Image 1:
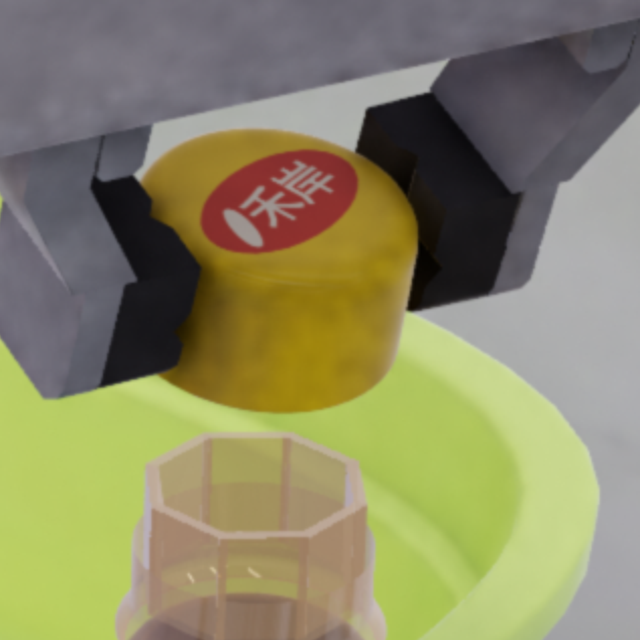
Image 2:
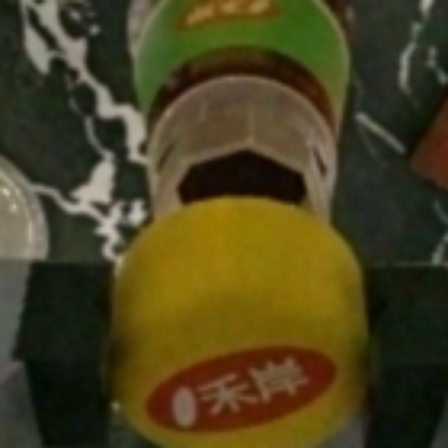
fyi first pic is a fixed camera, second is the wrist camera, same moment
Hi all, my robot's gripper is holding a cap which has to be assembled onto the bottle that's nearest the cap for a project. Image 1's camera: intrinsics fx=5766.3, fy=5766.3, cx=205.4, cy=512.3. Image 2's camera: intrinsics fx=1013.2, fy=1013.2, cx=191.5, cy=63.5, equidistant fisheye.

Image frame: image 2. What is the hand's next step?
Swing the cap's rear end 11° towards the camera, pivoting on its leading end. Then push it straight on.

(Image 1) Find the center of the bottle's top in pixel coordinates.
[254, 484]

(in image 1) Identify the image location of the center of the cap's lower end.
[257, 327]

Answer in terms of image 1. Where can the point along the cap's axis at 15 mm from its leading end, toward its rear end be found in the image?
[276, 216]

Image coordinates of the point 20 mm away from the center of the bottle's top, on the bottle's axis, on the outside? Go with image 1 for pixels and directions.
[260, 324]

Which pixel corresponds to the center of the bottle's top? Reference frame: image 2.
[240, 219]

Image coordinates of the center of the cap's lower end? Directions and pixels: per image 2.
[238, 291]

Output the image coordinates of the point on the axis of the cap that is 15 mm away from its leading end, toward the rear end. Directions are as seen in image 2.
[238, 379]

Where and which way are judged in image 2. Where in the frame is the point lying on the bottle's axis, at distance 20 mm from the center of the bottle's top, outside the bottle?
[240, 293]

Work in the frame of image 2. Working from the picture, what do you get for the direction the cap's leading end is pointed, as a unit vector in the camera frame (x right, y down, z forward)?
[0.03, -0.50, 0.86]

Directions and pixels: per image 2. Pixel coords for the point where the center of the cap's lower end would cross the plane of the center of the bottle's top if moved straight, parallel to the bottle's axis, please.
[238, 218]

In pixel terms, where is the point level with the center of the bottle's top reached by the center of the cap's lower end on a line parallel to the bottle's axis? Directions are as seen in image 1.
[251, 484]
